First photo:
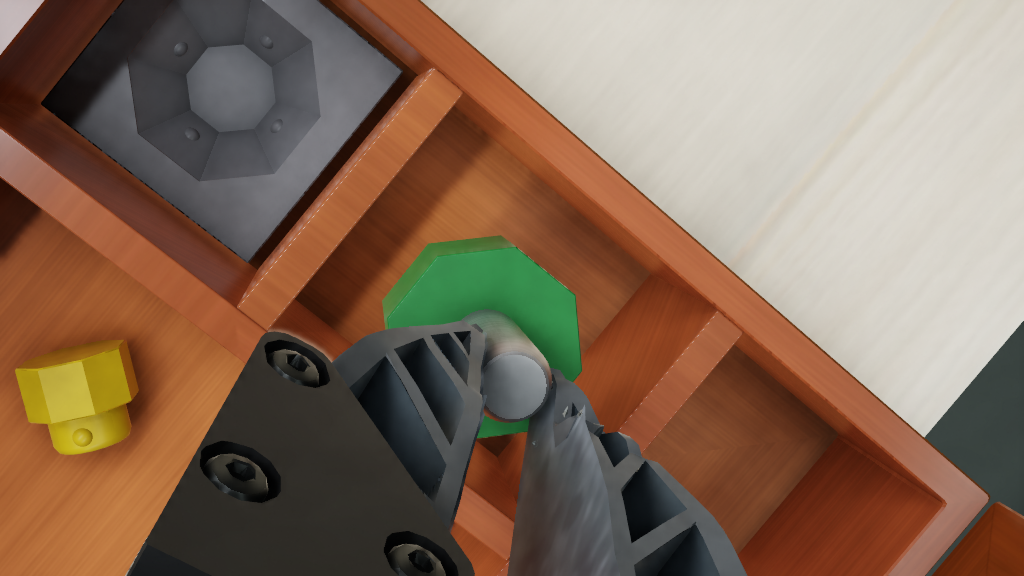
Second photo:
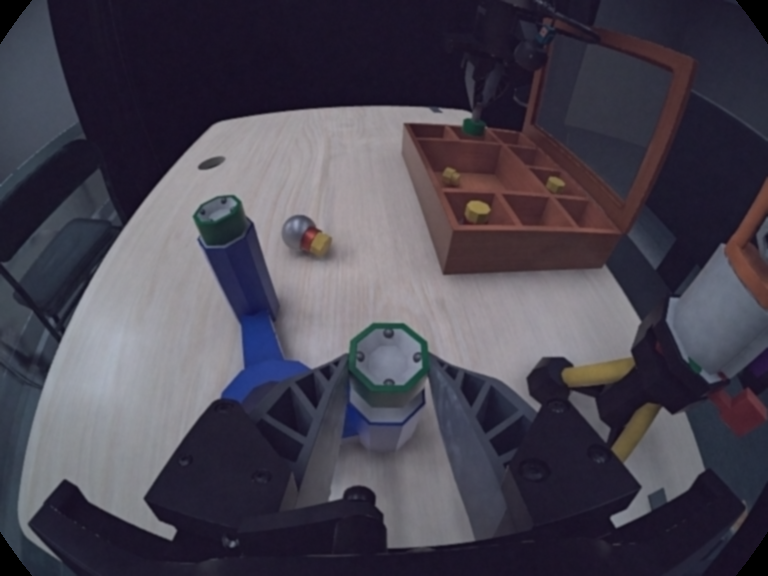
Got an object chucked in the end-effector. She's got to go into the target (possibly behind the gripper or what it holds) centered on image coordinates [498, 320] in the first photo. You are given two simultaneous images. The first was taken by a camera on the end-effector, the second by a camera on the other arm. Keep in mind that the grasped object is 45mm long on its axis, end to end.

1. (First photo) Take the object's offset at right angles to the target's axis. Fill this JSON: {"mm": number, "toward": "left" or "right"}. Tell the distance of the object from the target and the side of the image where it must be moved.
{"mm": 4.8, "toward": "right"}

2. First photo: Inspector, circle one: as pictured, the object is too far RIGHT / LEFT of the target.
Left

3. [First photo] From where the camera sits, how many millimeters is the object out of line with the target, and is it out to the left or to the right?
4.8 mm, to the left
